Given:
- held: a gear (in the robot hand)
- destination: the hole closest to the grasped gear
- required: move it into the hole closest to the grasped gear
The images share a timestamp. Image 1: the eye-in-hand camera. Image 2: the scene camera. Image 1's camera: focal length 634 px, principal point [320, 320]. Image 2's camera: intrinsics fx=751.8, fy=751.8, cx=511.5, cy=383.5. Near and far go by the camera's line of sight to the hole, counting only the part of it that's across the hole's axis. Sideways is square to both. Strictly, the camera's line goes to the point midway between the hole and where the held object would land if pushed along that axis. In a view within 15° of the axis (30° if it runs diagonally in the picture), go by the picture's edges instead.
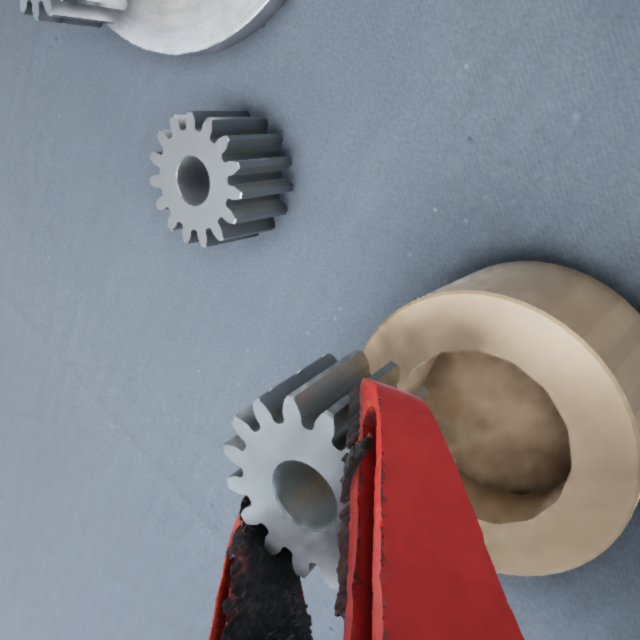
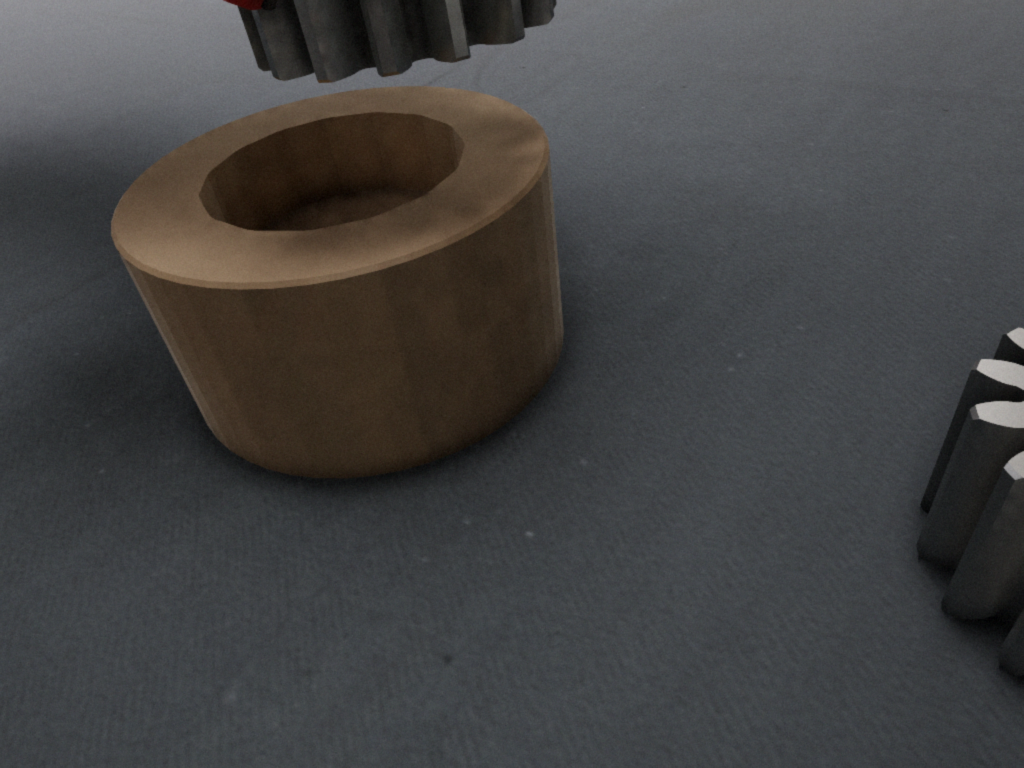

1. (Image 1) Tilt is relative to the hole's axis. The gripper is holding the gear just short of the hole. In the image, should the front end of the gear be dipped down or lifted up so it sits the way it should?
down

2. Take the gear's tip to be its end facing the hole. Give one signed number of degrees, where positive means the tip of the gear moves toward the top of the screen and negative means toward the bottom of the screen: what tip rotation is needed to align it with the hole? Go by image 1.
-4

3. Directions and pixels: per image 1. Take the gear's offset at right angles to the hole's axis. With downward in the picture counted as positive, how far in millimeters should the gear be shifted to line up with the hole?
+15.3 mm

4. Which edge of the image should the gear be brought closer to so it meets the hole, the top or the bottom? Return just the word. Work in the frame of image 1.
bottom

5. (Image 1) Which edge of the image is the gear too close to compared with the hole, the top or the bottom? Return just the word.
top

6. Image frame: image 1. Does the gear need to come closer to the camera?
Yes.
